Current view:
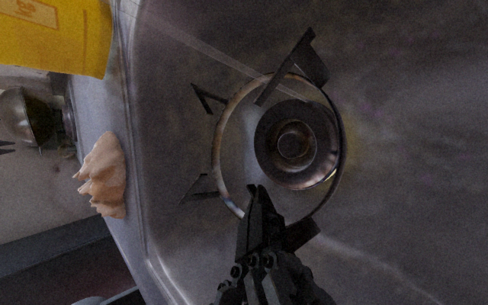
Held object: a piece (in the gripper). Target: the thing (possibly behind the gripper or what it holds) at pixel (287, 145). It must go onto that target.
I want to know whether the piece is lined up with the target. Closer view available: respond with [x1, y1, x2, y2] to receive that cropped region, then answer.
[140, 20, 400, 280]
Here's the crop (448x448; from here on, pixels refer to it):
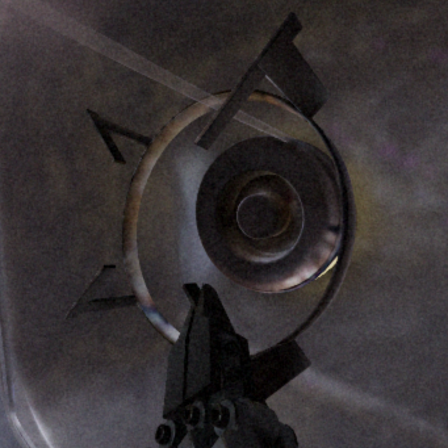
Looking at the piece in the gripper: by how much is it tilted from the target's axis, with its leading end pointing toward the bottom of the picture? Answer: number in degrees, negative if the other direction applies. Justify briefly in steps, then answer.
Leading end at (213,224)
50 mm back along its center line: (165,216)
If it were straight, that would be at (165,233)
The difference has a component of 16.9 px toward the top of the picture
At about 1.62 px/mm, that's 16.9 / 1.62 = 10.4 mm
Its back end leans asin(10.4 / 50) = 12° that way, so its leading end points toward the bottom of the picture
Answer: 12
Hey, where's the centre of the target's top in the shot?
(254,217)
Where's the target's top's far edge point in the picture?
(206,226)
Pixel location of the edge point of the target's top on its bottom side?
(266,277)
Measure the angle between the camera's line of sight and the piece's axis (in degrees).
37°
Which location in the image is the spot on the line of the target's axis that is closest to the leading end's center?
(212,225)
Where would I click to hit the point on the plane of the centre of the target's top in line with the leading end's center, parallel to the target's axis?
(254,216)
